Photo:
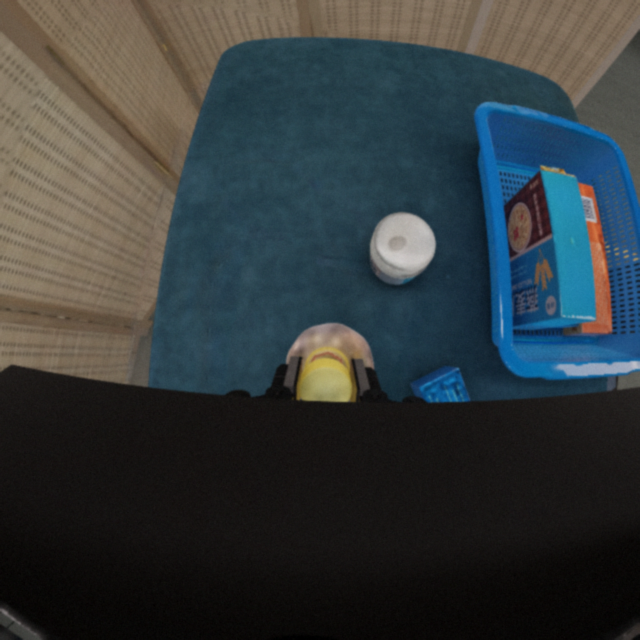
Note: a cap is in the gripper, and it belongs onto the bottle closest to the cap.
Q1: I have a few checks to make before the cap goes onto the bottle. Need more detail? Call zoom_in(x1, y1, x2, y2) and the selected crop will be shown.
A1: zoom_in(280, 330, 380, 430)
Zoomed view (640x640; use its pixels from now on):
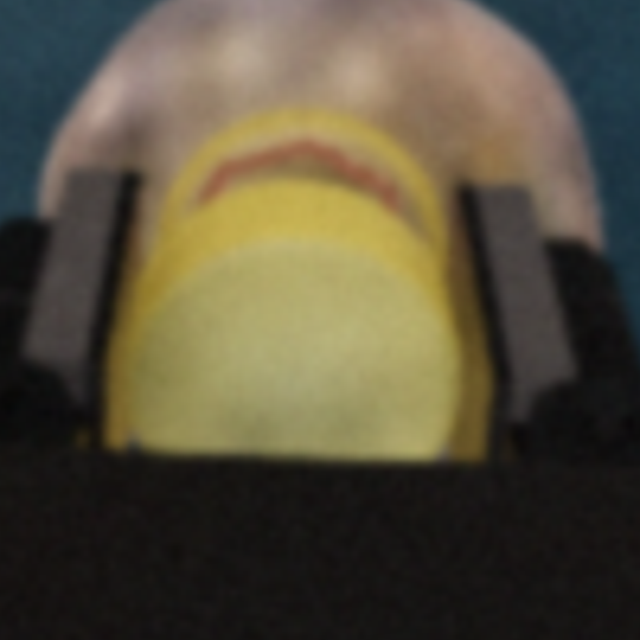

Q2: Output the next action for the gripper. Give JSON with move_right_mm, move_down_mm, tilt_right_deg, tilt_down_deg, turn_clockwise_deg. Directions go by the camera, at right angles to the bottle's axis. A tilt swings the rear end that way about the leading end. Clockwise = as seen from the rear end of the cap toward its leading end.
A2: {"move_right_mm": -0.4, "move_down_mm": -4.9, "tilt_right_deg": -5, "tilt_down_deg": -21, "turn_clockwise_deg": 0}

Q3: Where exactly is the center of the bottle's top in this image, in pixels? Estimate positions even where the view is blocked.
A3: (293, 262)

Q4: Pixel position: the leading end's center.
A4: (290, 322)

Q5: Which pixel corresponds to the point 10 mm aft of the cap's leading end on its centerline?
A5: (292, 371)

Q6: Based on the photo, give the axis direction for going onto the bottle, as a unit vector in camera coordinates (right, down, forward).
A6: [0.08, 0.09, 0.99]

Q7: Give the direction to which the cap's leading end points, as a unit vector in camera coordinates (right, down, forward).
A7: [0.00, -0.26, 0.96]

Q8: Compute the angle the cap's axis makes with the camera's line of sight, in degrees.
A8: 26°

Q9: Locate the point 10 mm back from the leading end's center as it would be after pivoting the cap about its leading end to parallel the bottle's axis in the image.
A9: (283, 332)

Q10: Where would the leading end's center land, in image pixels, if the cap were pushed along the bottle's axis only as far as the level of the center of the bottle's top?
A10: (297, 312)
